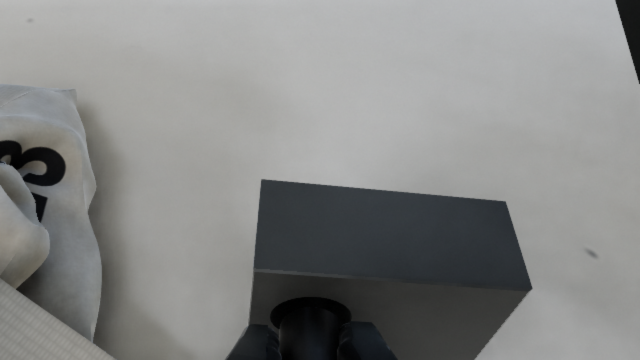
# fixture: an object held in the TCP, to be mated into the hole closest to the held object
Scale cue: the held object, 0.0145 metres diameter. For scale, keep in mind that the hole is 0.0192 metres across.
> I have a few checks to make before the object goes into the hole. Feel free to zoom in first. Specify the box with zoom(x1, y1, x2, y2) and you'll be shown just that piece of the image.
zoom(230, 190, 400, 360)
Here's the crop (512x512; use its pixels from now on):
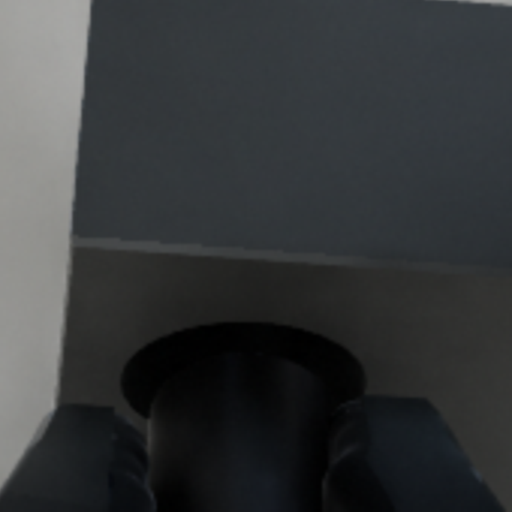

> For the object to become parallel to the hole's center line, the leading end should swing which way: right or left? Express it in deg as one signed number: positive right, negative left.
0

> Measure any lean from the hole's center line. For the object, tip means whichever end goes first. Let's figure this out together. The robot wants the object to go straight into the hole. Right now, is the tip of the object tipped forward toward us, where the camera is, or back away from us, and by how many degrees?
Back away from us, 15 degrees.

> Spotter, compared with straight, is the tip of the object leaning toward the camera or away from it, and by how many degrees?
Away from the camera, 15°

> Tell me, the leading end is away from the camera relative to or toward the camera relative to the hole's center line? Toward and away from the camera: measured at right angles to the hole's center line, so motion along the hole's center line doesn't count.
Toward

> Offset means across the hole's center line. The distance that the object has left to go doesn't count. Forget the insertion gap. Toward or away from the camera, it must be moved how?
Away from the camera

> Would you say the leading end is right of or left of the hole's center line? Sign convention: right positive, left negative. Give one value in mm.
0.1
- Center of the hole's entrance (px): x=243, y=385
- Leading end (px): x=245, y=419
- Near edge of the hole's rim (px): x=243, y=321
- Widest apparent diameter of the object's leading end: 191 px
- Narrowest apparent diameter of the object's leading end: 133 px
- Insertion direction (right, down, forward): [-0.01, -0.74, 0.68]
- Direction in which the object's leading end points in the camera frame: [0.00, -0.53, 0.85]
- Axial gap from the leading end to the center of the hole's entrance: 3.9 mm
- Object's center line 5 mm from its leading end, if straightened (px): x=244, y=481
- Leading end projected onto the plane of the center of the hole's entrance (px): x=245, y=372
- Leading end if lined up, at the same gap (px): x=243, y=431
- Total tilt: 15°
